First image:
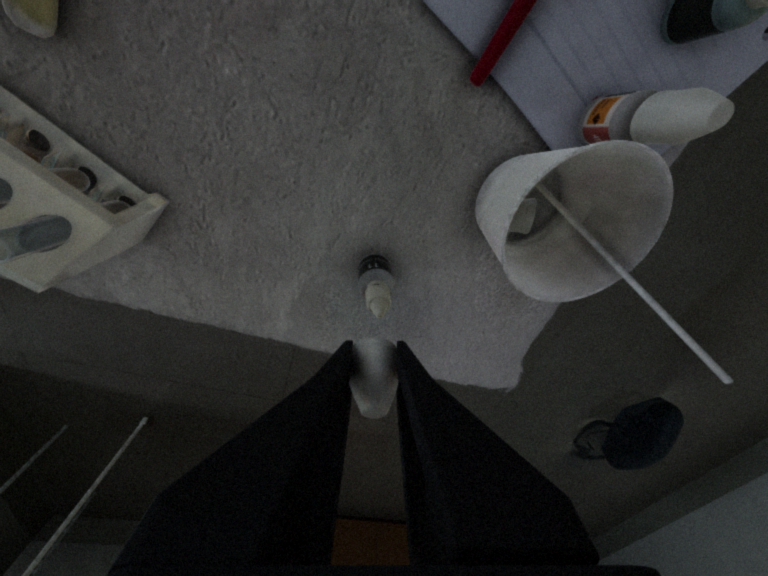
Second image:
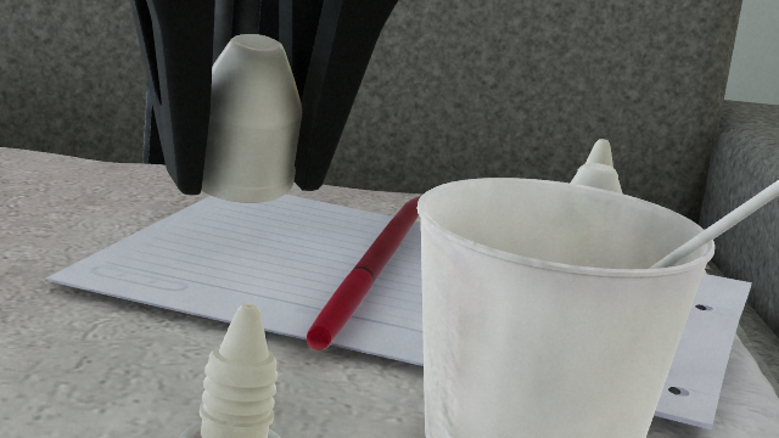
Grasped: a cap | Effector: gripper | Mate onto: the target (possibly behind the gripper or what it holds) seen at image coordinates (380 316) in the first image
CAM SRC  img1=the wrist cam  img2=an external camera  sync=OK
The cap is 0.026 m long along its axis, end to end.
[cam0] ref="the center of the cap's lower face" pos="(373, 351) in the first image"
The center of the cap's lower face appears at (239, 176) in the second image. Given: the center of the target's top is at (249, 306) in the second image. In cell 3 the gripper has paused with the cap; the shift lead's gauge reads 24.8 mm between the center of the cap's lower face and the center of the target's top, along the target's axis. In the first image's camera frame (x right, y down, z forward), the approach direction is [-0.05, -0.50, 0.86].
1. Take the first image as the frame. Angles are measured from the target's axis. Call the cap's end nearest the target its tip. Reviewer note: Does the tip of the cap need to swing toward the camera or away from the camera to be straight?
The tip needs to swing 12.9° away from the camera.
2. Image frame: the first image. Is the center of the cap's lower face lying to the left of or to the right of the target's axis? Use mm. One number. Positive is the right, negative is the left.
-3.7
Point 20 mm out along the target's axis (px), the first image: (382, 343)
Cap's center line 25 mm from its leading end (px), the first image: (374, 412)
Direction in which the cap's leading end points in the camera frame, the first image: [-0.04, -0.68, 0.73]
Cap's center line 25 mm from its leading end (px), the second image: (256, 46)
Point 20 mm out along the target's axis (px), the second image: (258, 202)
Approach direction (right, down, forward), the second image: [-0.11, 0.95, 0.29]
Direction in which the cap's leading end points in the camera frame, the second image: [-0.17, 0.86, 0.49]
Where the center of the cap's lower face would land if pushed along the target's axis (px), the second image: (229, 306)
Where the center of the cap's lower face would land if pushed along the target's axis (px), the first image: (372, 315)
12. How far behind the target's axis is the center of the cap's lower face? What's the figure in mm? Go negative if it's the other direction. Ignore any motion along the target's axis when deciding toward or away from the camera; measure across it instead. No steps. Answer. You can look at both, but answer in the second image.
-0.6
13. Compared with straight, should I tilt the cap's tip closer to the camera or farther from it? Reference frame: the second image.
Closer to the camera.
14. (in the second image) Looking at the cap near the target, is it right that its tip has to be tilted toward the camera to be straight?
Yes
